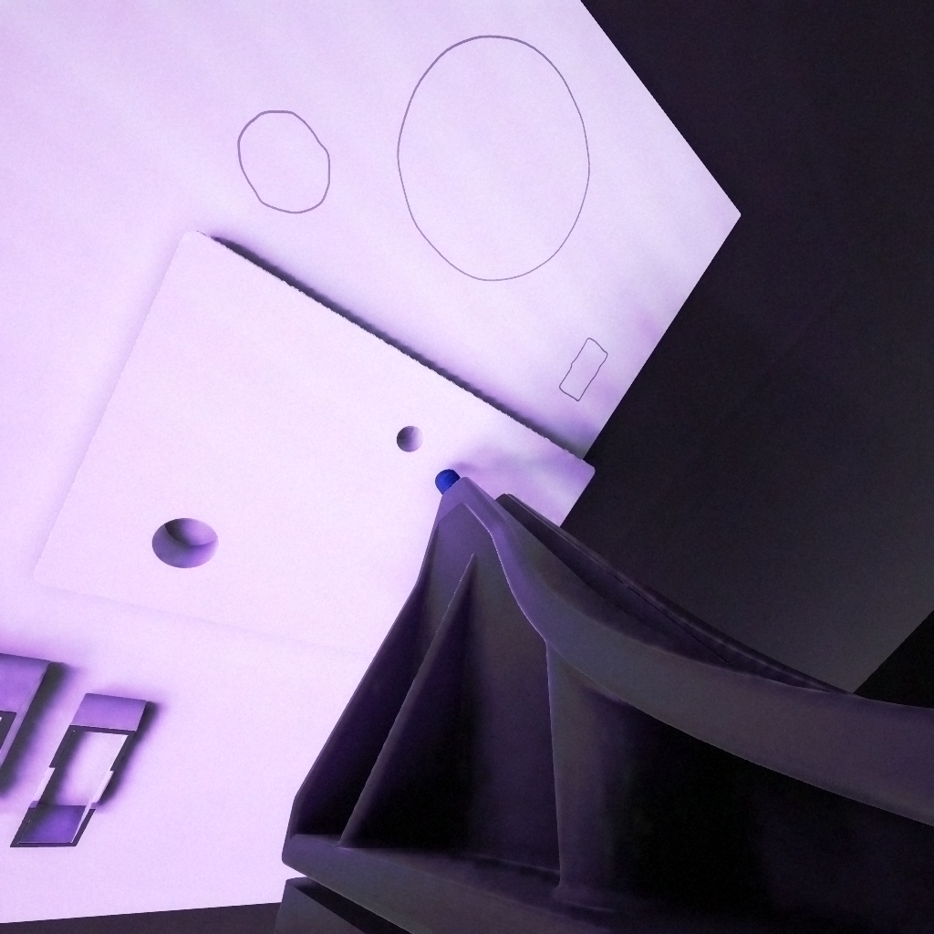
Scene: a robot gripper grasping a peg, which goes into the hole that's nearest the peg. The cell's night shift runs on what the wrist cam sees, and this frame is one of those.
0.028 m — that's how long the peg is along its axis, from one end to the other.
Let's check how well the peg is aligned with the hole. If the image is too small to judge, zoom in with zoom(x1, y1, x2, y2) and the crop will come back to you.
zoom(350, 400, 480, 530)
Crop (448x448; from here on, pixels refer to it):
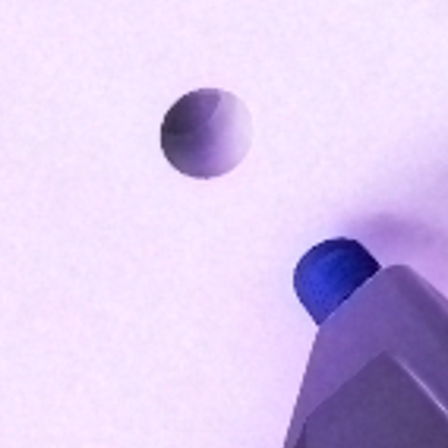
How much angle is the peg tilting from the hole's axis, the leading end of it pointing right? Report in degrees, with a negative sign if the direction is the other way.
-1
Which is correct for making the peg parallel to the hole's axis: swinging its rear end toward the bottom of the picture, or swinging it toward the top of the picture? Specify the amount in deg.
1 deg up
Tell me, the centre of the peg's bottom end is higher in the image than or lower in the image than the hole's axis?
lower
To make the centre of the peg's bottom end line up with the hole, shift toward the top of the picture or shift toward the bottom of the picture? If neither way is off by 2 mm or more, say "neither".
up
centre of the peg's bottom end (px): (332, 273)
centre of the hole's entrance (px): (208, 134)
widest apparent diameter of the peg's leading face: 85 px
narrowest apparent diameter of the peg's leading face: 73 px
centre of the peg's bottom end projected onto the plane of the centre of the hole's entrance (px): (302, 235)
